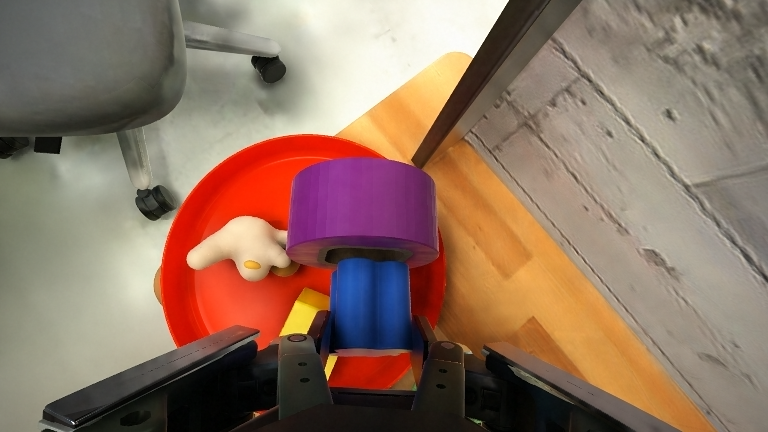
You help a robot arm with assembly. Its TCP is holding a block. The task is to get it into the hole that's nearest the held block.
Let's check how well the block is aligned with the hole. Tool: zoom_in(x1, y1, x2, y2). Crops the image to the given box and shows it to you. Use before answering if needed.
zoom_in(290, 200, 480, 390)
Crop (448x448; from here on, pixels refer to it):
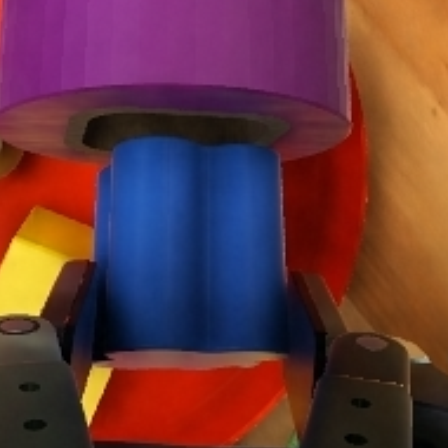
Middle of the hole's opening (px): (172, 136)
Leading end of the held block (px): (186, 165)
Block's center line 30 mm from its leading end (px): (186, 309)
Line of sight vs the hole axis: 77.1 degrees
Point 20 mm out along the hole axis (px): (170, 232)
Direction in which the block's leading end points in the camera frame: [-0.02, -0.90, 0.44]
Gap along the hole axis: 5.1 mm
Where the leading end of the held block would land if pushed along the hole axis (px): (186, 142)

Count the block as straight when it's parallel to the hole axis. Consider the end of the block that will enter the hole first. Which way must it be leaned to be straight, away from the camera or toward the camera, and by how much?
Toward the camera, 6.8°

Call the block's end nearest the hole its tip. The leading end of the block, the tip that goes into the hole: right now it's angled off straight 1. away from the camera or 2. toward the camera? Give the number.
1

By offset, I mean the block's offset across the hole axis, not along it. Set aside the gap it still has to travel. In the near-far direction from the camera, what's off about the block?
It's too far from the camera.

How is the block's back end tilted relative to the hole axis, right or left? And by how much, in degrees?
Right, 0.5 degrees

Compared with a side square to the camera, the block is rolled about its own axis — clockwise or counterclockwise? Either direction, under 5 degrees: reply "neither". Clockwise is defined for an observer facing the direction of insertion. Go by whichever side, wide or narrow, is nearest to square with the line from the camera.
Clockwise

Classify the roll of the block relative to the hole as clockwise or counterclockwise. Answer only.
Clockwise

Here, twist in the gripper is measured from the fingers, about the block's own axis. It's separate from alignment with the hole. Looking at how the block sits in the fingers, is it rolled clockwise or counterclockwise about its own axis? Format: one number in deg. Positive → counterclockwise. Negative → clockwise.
-15.0
